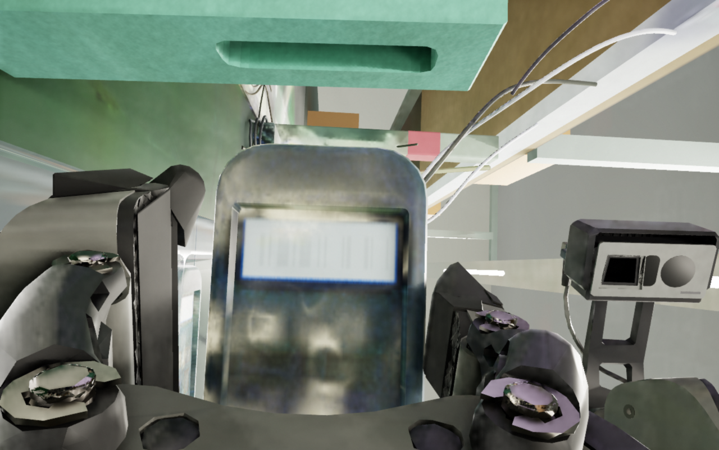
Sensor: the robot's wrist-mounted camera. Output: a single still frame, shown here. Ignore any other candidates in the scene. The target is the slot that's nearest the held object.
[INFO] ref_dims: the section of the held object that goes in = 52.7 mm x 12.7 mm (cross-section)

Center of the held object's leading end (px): [324, 147]
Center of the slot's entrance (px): [327, 57]
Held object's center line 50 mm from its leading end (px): [316, 344]
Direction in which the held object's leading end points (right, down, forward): [0.03, -0.99, 0.11]
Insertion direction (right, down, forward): [0.04, -0.99, 0.11]
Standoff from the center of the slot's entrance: 22.5 mm
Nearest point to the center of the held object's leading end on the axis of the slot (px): [323, 143]
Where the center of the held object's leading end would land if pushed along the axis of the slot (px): [328, 64]

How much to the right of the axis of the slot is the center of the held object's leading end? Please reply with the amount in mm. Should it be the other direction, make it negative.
0.3

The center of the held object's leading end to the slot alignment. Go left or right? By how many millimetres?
Left, 0.3 mm

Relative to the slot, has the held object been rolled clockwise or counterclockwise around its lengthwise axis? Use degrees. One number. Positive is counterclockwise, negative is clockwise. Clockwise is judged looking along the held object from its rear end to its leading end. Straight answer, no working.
-2

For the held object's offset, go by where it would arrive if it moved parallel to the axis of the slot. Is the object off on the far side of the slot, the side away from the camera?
Yes

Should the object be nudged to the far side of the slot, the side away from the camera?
No

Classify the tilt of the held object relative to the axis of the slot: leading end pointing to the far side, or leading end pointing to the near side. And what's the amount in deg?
0 degrees
